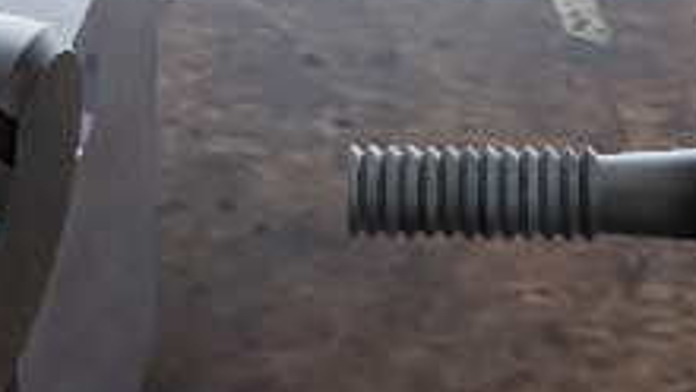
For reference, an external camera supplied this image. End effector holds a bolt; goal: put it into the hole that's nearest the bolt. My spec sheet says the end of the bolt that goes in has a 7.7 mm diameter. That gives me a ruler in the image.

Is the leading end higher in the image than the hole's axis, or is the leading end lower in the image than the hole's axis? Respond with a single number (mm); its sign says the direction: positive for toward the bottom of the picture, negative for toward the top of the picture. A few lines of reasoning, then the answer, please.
Leading end at (352, 191), hole at (82, 106)
Gap along the axis ≈ 24.0 mm
Pushed straight in, it lands at (73, 139)
Its miss has a component of 33.8 px toward the bottom of the picture
Scale that way ≈ 11.94 px/mm
Offset = 33.8 / 11.94 = 2.8 mm
So: +2.8
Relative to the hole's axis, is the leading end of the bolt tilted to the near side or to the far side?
Far side
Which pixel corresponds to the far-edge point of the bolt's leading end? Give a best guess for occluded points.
(358, 191)
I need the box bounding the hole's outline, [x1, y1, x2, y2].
[65, 52, 99, 162]
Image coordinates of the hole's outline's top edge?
(94, 52)
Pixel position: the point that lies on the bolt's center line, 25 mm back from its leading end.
(661, 195)
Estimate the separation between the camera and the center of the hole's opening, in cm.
13.4 cm
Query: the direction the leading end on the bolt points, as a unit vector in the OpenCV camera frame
[-0.99, 0.02, 0.15]
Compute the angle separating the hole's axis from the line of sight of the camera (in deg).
77°
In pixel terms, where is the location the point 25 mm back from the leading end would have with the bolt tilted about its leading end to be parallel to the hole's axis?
(656, 248)
